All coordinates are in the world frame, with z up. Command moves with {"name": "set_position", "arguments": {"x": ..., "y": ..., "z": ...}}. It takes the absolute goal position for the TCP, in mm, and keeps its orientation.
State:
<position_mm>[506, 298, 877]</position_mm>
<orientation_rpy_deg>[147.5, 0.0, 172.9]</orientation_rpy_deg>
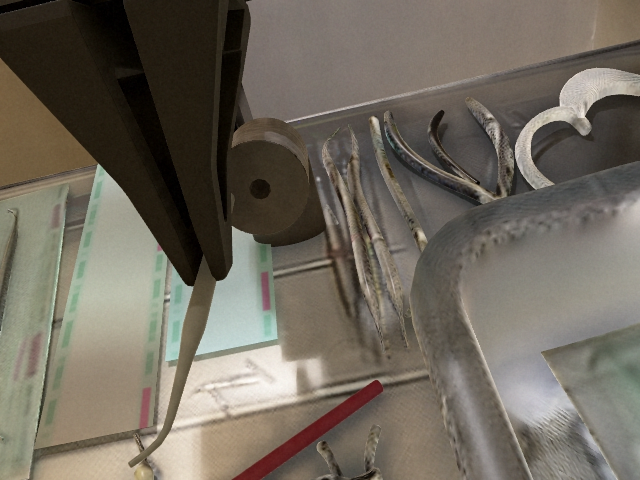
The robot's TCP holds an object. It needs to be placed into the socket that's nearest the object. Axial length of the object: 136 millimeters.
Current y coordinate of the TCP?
298
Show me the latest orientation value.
[147.5, 0.0, 172.9]
